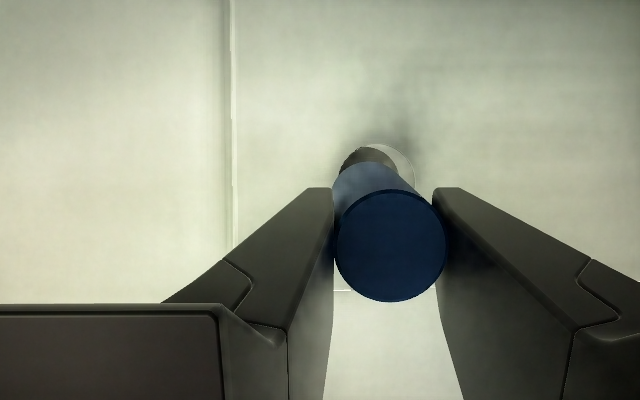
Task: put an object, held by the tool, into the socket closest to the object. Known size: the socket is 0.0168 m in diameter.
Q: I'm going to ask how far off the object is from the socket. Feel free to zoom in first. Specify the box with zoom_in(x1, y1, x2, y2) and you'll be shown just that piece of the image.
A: zoom_in(220, 50, 510, 340)
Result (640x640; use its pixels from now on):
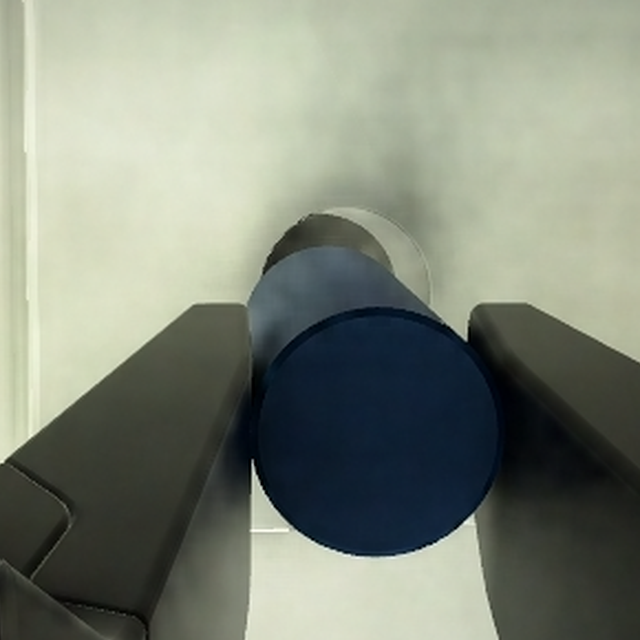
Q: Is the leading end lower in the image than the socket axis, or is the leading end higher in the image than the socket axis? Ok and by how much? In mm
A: 4 mm lower
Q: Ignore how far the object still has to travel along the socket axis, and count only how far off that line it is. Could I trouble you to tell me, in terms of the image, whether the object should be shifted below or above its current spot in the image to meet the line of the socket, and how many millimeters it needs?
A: Above, 4 mm
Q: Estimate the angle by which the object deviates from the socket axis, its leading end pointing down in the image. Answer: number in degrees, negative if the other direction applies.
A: -5.8
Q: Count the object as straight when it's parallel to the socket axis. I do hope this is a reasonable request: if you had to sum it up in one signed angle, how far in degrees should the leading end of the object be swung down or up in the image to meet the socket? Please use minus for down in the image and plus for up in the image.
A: -5.8°
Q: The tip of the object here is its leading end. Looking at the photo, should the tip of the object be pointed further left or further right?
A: It should be pointed further left.
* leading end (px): (327, 331)
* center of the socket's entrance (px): (345, 293)
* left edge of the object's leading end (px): (241, 330)
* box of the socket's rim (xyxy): [262, 207, 428, 379]
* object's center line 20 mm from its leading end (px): (343, 363)
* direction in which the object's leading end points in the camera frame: [0.00, -0.13, 0.99]
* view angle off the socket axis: 11.6°
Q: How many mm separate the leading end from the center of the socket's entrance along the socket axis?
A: Hard to tell from nearly end-on: probably 0 to 10 mm. A look from the side would settle it.
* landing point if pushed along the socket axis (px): (315, 329)
